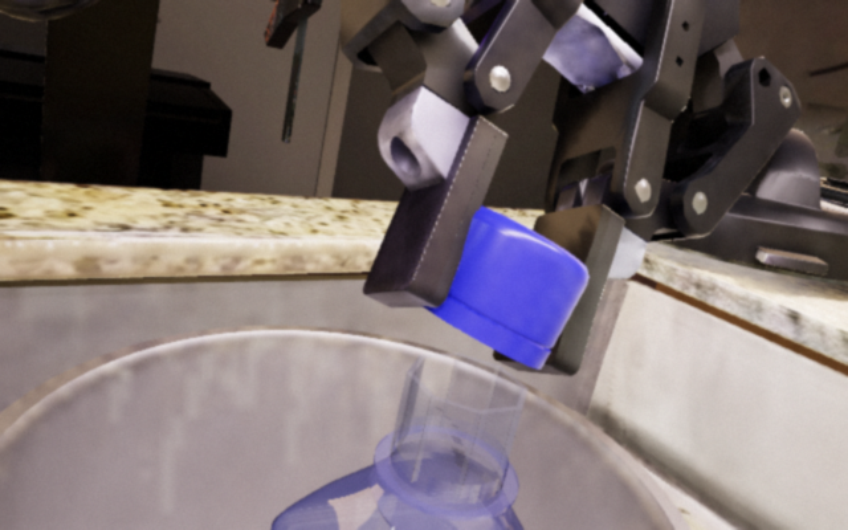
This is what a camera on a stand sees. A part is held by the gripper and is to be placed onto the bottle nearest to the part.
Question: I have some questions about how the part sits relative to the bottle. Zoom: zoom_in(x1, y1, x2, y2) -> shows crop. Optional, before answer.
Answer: zoom_in(310, 190, 610, 490)
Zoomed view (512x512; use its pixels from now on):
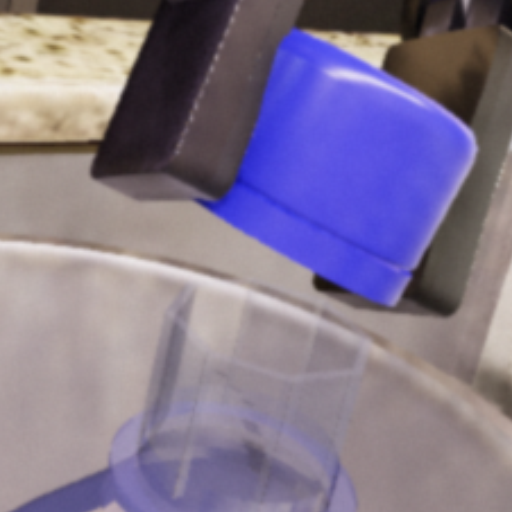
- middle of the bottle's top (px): (270, 325)
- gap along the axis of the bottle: 11 mm
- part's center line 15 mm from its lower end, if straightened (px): (306, 121)
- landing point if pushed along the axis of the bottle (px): (258, 317)
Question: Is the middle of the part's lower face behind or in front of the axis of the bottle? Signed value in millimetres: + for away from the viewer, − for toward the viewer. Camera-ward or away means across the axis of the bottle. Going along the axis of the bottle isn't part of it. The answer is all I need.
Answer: 1
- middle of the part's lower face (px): (278, 238)
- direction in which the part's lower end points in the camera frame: [-0.49, 0.87, 0.03]
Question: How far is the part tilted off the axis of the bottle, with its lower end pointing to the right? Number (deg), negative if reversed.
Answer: -15
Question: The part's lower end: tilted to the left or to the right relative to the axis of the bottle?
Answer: left
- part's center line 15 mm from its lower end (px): (339, 129)
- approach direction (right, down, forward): [-0.20, 0.94, 0.28]
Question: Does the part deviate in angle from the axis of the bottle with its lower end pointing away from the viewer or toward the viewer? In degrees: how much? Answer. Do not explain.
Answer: toward, 16°
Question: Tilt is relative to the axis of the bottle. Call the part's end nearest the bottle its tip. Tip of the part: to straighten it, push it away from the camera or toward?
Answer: Away
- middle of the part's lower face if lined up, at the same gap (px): (290, 245)
